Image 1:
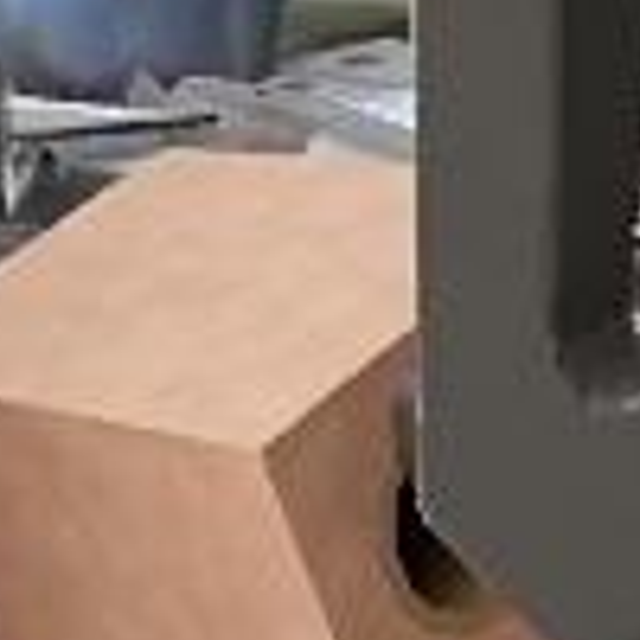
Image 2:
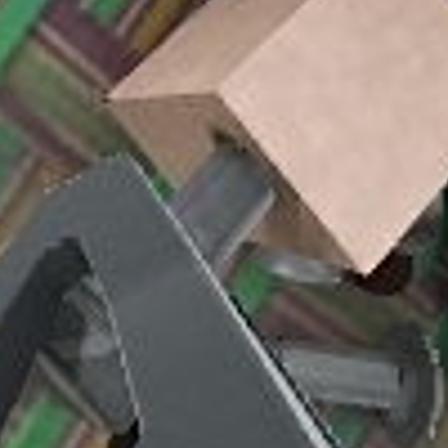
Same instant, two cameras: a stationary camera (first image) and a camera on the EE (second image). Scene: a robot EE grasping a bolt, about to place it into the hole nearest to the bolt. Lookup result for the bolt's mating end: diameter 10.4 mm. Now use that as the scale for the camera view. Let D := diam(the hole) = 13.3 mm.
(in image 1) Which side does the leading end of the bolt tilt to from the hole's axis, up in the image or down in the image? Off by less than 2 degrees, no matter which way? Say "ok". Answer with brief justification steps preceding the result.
Leading end at (440, 418)
10 mm back along its center line: (568, 424)
If it were straight, that would be at (568, 440)
The difference has a component of 16.2 px up in the image
At about 17.89 px/mm, that's 16.2 / 17.89 = 0.9 mm
Its back end leans asin(0.9 / 10) = 5° that way, so its leading end points down in the image
Final answer: down
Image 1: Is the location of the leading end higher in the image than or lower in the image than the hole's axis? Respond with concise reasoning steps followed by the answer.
Leading end at (440, 418), hole at (471, 509)
Gap along the axis ≈ 1.5 mm
Pushed straight in, it lands at (421, 415)
Its miss has a component of 82.9 px up in the image
Scale that way ≈ 16.69 px/mm
Offset = 82.9 / 16.69 = 5.0 mm
Final answer: higher
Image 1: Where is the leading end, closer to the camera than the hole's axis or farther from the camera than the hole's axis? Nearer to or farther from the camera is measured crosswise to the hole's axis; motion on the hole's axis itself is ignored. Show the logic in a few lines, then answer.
Image 1: leading end at (440, 418), hole at (471, 509)
Image 2: leading end at (250, 166), hole at (244, 164)
Let g be the gap along the axis, d the offset away from image 1's camera, and s the offset downward in image 1
s ≈ -5.0 mm
In image 1 it looks -2.8 mm out along the axis: 0.74 g + 0.67 d + 0.02 s = -2.8
In image 2 it looks -0.4 mm out along the axis: 0.97 g + 0.2 d + 0.14 s = -0.4
Solving: g = 1.5 mm, d = -5.7 mm
Final answer: closer
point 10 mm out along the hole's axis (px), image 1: (596, 534)
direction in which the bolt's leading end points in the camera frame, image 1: [-0.78, -0.06, 0.63]
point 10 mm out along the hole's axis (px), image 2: (195, 213)
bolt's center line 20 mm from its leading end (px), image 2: (153, 281)
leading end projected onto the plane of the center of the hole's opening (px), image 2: (257, 159)
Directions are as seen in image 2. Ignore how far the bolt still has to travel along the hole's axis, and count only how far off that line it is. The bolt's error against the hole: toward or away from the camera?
Toward
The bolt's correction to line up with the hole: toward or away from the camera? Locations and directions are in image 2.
Away
